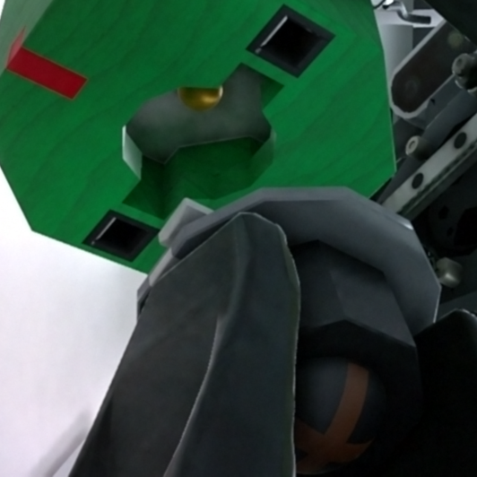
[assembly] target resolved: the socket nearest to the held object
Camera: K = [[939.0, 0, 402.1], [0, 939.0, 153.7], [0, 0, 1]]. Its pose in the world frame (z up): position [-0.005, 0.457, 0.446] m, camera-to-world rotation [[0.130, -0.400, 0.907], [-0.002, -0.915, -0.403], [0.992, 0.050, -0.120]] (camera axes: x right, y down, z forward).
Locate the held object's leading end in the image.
(275, 260)
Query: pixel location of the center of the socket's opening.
(201, 145)
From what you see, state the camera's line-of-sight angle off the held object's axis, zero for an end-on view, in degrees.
36
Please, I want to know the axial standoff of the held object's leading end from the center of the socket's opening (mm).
30.1
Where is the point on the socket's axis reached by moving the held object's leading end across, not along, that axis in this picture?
(201, 280)
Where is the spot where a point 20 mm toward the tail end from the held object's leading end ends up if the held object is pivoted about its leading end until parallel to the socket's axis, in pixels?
(283, 374)
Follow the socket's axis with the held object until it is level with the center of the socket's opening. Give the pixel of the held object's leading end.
(264, 127)
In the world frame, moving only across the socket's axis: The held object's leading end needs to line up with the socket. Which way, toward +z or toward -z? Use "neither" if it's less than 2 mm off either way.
-z
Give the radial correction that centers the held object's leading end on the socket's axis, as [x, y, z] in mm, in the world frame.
[-2.3, -2.9, -10.7]
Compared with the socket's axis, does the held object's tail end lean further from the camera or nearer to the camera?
nearer
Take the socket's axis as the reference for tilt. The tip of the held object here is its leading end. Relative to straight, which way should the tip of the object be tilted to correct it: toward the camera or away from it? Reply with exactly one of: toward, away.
toward
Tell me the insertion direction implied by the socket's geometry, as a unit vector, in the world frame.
[0.91, 0.32, -0.28]
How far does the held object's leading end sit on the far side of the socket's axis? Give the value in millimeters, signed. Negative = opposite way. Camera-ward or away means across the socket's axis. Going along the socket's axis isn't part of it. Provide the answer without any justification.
-3.5
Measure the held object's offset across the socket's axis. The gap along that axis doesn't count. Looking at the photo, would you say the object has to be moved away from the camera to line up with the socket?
Yes
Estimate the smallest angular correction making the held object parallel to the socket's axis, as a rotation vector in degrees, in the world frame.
[6, -6, 12]
